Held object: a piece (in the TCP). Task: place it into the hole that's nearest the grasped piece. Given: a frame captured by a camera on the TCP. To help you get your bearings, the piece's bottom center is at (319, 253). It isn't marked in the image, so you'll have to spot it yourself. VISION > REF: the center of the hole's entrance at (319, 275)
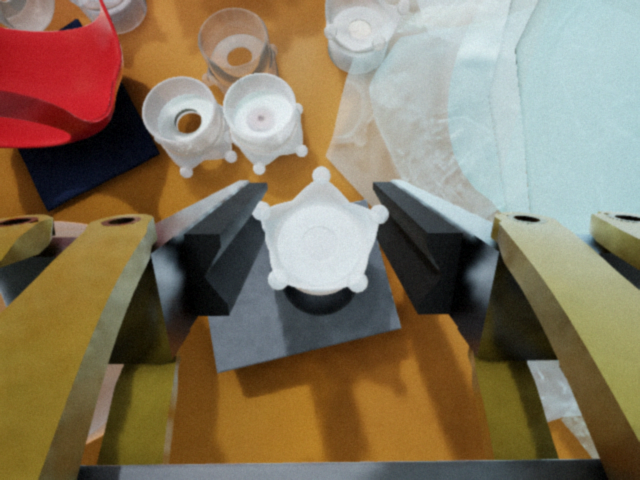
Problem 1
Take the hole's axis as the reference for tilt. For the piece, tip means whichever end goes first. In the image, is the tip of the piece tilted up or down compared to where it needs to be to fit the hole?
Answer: down

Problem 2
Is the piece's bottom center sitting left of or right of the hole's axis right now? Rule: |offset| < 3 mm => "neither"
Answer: neither

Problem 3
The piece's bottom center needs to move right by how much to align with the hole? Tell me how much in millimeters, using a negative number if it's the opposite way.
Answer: 0

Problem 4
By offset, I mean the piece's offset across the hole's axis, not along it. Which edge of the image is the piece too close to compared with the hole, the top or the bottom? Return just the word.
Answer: top

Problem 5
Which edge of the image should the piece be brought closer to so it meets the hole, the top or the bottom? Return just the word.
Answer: bottom

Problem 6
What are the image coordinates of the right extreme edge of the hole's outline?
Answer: (359, 275)

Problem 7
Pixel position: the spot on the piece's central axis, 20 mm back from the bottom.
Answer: (319, 238)

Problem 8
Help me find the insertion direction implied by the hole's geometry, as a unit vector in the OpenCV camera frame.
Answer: [0.00, 0.17, 0.98]

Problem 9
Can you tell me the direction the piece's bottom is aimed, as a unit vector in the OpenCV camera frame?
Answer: [0.00, 0.35, 0.94]

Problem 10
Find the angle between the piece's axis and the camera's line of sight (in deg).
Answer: 18

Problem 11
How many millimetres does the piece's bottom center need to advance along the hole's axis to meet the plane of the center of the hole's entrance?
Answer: Unclear from nearly end-on: about 9 to 26 mm. A look from the side would help.

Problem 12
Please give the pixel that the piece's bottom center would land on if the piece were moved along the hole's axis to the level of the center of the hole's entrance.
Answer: (319, 257)
